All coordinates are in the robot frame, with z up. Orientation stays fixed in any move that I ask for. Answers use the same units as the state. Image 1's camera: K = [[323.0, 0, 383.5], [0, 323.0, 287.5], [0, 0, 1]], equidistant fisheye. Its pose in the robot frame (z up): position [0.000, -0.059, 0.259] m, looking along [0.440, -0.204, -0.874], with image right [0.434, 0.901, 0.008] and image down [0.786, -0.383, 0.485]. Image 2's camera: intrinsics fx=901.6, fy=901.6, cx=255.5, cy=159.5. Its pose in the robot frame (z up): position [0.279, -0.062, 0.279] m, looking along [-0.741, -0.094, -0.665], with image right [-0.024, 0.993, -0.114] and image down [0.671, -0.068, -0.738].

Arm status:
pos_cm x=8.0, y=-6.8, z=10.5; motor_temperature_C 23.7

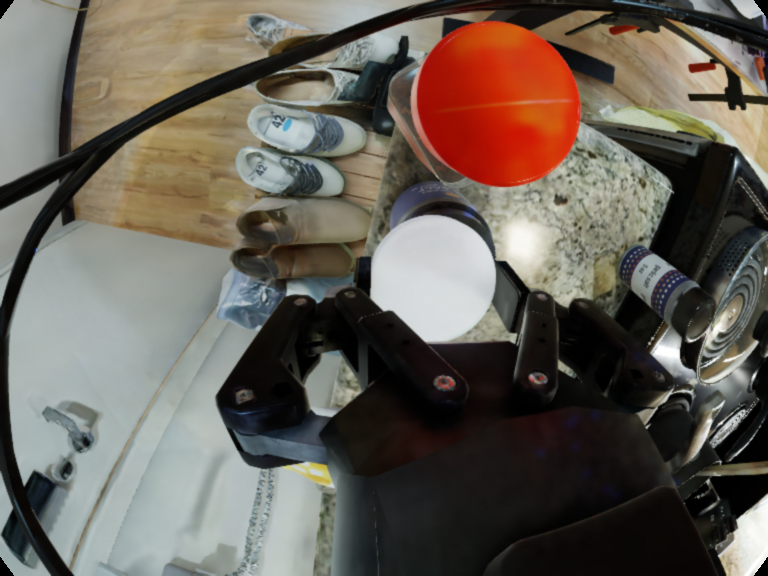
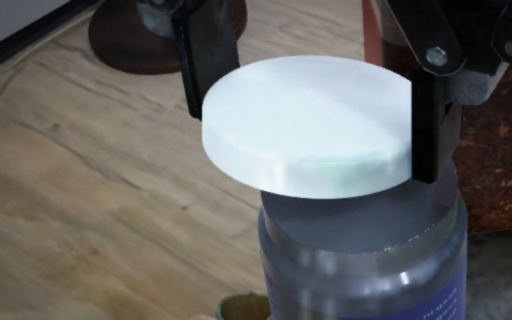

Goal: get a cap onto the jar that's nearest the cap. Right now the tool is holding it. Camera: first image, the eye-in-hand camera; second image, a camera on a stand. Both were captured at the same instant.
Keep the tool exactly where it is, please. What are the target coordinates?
x=8.0, y=-6.8, z=10.5
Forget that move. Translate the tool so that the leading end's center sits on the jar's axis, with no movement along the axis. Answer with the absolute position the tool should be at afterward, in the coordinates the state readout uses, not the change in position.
x=8.3, y=-5.7, z=10.5
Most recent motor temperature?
23.7 C
